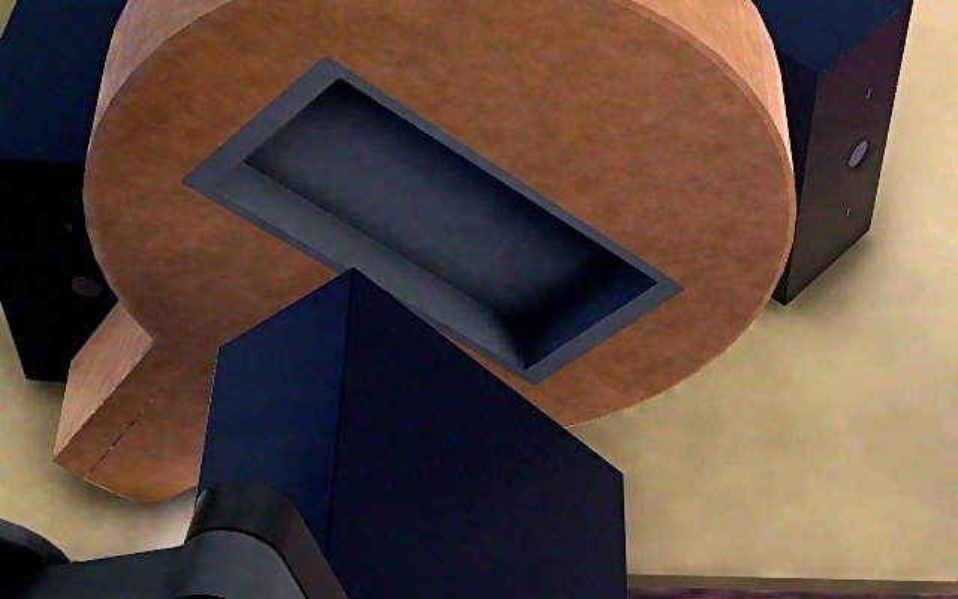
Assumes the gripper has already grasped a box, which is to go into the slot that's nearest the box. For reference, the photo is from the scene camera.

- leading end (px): (427, 412)
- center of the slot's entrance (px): (439, 236)
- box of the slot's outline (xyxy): [209, 77, 658, 370]
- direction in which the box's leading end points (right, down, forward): [0.02, -0.74, 0.67]
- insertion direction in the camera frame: [0.01, -0.76, 0.64]
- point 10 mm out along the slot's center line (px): (438, 276)
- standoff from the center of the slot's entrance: 28 mm
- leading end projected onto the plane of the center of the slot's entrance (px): (431, 299)
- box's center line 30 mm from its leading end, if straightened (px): (423, 548)
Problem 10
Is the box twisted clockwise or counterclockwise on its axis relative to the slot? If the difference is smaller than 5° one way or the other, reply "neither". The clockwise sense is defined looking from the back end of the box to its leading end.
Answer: clockwise
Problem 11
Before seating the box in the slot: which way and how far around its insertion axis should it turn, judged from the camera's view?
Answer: counterclockwise 7°
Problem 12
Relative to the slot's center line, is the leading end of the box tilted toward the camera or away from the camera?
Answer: away
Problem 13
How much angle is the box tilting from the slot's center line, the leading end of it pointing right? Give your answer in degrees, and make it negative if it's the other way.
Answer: 1
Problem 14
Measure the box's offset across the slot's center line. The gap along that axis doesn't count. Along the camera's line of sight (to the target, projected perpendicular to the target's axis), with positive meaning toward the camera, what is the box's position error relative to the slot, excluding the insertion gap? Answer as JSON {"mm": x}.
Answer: {"mm": -19}
